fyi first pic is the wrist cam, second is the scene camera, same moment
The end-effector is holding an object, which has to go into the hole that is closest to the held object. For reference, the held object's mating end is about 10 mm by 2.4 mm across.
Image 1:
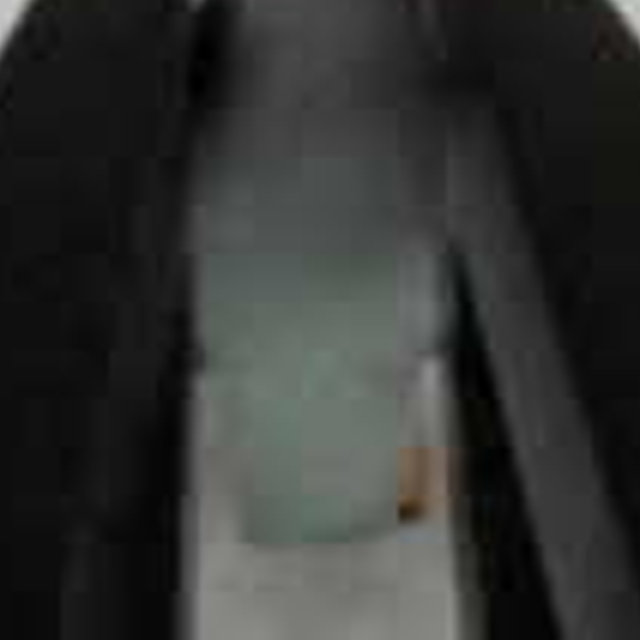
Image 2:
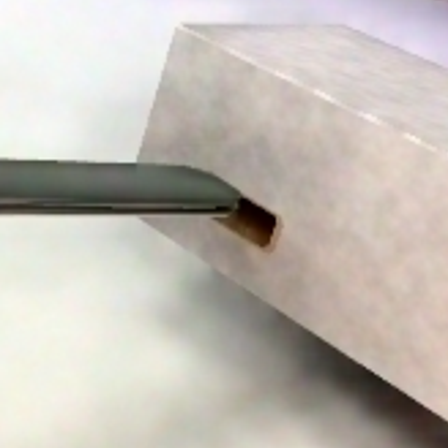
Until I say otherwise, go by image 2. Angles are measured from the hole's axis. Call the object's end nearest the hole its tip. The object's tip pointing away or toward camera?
toward
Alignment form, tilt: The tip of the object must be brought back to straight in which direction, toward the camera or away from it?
The tip must be brought back 12° away from the camera.
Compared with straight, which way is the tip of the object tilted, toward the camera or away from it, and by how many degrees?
Toward the camera, 12°
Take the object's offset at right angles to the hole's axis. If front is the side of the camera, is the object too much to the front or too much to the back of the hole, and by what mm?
Too much to the front, 1.7 mm.
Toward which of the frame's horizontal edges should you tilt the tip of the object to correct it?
Toward the top edge
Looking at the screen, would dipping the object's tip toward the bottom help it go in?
No
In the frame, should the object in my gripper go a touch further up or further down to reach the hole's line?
down
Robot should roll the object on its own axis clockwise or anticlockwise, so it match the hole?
clockwise
